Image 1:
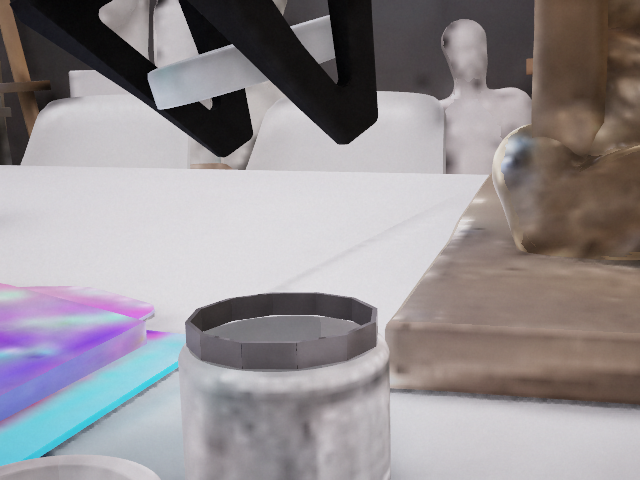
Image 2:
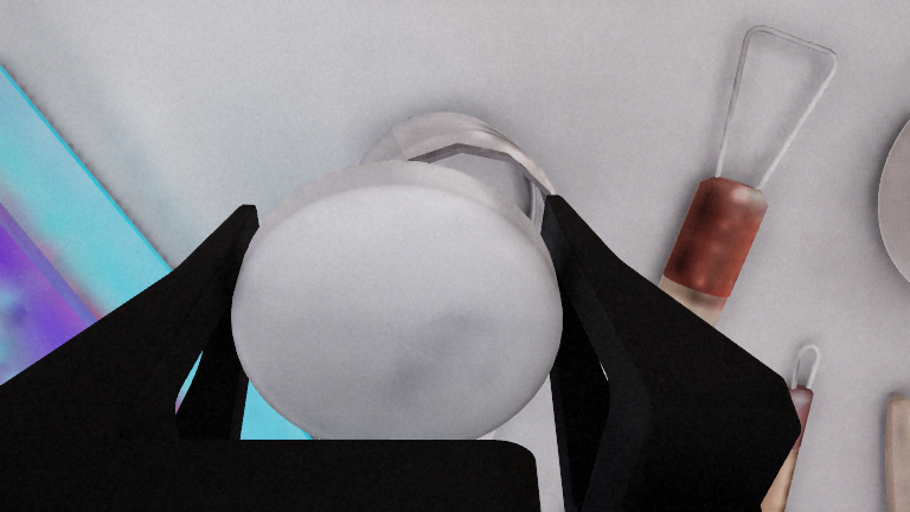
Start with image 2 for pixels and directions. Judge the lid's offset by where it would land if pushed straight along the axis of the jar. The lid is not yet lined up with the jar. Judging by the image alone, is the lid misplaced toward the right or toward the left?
Toward the left
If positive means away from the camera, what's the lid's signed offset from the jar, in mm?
-16.8 mm
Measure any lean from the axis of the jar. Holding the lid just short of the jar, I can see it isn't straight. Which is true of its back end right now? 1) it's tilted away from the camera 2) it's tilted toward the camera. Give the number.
1
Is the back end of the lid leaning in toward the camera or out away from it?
away
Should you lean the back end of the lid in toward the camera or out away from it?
toward
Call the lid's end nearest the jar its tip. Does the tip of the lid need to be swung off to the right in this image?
No.
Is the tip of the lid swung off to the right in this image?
Yes.
